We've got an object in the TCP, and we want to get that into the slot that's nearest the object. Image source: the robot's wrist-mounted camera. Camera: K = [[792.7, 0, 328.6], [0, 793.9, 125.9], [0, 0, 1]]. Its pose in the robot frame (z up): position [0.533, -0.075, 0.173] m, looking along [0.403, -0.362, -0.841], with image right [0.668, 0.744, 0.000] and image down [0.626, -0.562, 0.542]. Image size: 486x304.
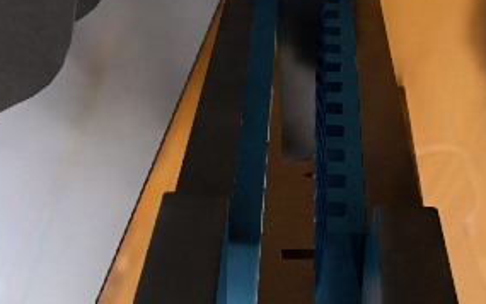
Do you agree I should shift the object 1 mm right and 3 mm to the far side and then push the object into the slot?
No. Tilt the object's rear end 4 degrees left and 5 degrees to the far side, pivoting on its leading end. Then make that move, and guide it straight in.
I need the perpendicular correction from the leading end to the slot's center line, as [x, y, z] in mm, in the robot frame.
[0.4, 0.5, -2.9]
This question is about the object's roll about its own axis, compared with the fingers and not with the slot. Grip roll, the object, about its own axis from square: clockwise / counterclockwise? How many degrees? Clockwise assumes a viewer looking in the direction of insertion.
0 degrees
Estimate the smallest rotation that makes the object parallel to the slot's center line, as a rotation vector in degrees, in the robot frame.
[-3, -4, 4]
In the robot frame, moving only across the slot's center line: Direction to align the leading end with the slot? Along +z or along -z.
-z
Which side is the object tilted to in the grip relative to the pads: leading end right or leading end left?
Right
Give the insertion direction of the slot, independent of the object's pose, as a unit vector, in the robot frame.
[0.75, -0.66, 0.00]
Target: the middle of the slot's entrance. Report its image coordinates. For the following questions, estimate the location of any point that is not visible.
(305, 253)
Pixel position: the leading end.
(297, 162)
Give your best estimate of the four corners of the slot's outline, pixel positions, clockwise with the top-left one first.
(280, 249), (331, 248), (331, 258), (280, 259)
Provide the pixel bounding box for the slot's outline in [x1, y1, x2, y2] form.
[280, 248, 331, 259]
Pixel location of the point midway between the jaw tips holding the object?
(301, 28)
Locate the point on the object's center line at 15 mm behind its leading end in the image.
(301, 89)
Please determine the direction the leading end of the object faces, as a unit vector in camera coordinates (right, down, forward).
[-0.07, 0.79, 0.61]
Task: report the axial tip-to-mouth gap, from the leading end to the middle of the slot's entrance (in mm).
23
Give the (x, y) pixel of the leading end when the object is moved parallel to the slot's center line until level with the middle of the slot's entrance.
(301, 264)
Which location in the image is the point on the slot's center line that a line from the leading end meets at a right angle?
(301, 152)
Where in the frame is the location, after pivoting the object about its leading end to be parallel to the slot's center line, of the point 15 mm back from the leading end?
(294, 84)
